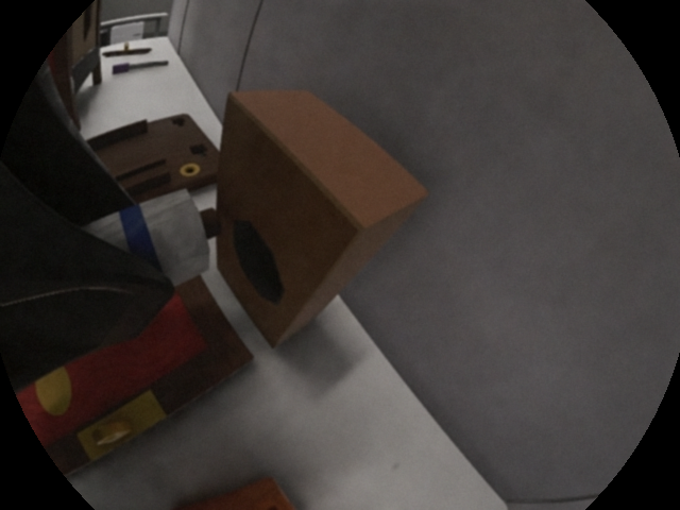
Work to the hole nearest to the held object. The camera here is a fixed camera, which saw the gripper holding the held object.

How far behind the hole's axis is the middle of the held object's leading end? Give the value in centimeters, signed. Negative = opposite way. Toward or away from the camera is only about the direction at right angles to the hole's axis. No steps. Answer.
0.15
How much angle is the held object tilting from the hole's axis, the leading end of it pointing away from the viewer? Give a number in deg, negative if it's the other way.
4
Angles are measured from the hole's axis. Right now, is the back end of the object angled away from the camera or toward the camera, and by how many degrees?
Toward the camera, 4 degrees
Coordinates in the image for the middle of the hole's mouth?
[255, 263]
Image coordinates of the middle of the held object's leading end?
[215, 221]
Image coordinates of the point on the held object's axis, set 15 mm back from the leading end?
[171, 237]
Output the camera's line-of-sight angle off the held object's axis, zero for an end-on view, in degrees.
70
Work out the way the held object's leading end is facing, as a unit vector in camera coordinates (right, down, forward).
[0.62, -0.37, 0.69]
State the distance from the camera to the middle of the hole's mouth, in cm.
7.9 cm
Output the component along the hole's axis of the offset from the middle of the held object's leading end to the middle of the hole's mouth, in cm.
0.63
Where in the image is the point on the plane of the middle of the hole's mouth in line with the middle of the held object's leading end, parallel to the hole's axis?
[233, 214]
